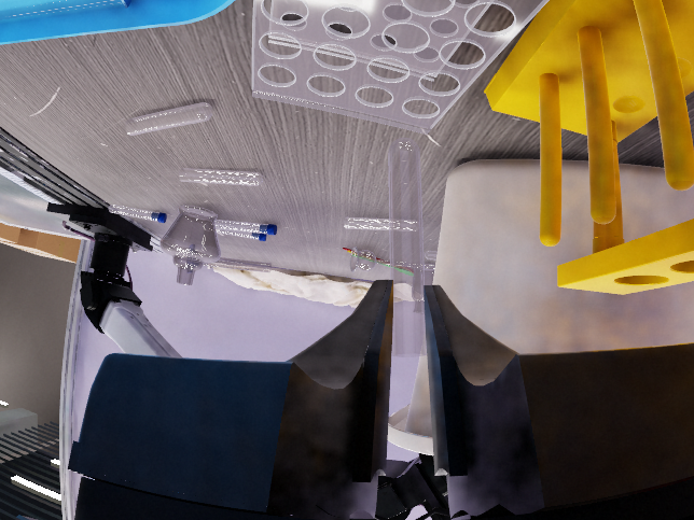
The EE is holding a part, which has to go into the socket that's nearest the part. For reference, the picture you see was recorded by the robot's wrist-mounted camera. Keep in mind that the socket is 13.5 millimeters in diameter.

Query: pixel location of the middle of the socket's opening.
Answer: (420, 109)
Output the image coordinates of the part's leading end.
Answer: (403, 138)
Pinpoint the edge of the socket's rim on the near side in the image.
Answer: (422, 100)
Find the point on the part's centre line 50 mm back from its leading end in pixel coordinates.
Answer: (407, 273)
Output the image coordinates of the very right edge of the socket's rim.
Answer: (438, 111)
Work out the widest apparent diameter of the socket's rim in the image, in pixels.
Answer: 35 px
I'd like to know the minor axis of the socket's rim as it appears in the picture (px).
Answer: 18 px
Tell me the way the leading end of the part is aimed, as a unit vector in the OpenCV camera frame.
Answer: [-0.02, -0.99, 0.15]
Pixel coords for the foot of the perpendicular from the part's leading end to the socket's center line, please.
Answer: (417, 140)
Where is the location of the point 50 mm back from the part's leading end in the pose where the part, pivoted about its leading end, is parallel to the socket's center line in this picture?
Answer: (388, 271)
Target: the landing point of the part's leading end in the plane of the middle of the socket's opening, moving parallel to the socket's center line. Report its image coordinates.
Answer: (407, 107)
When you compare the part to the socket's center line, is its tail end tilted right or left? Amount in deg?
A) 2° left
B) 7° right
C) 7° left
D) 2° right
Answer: B
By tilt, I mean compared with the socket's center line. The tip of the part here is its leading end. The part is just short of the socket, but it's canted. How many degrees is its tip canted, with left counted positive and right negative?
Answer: +7°
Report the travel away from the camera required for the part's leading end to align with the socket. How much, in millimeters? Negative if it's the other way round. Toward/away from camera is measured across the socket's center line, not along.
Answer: 0.4
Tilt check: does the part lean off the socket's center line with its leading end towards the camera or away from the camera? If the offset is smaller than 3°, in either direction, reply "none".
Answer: towards
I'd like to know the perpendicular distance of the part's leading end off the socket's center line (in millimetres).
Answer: 5.2 mm
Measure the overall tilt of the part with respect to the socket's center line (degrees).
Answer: 8°
